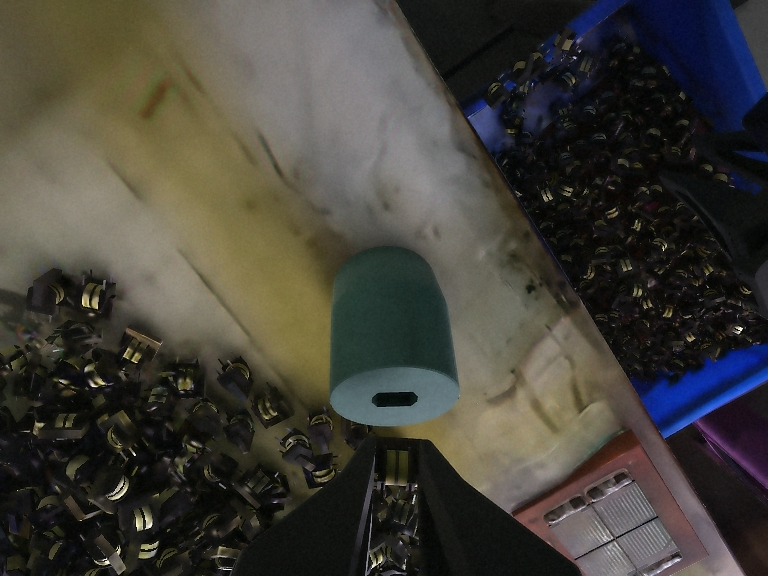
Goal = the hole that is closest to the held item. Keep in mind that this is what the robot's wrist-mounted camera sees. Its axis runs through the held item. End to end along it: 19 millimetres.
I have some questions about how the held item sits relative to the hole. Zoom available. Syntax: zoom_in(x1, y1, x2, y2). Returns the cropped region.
zoom_in(310, 320, 520, 530)
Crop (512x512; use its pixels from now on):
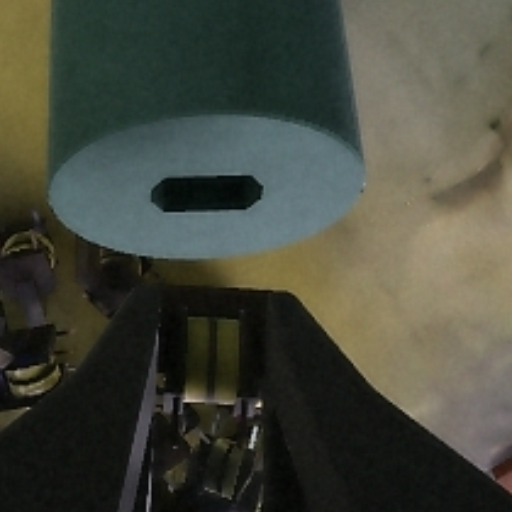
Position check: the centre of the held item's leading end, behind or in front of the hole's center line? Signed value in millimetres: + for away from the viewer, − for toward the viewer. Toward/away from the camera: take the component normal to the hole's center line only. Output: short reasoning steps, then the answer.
Leading end at [213, 290], hole at [206, 194]
Gap along the axis ≈ 16.5 mm
Pushed straight in, it lands at [206, 176]
Its miss has a component of 18.0 px toward the viewer
Scale that way ≈ 3.3 px/mm
Offset = 18.0 / 3.3 = 5.5 mm
So: -5.5
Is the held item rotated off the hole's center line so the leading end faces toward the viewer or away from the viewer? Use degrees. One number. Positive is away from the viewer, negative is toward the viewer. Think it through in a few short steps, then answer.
Leading end at [213, 290]
10 mm back along its center line: [210, 369]
If it were straight, that would be at [217, 367]
The difference has a component of 2.0 px away from the viewer
At about 2.78 px/mm, that's 2.0 / 2.78 = 0.7 mm
Its back end leans asin(0.7 / 10) = 4° that way, so its leading end points toward the viewer
So: -4
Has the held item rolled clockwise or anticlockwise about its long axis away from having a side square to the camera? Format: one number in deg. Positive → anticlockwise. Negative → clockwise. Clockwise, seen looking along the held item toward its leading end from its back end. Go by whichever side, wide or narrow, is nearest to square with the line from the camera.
-2
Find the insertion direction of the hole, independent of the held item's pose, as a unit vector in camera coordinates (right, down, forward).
[-0.04, -0.78, 0.62]
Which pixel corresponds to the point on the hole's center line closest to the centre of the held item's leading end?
[213, 307]
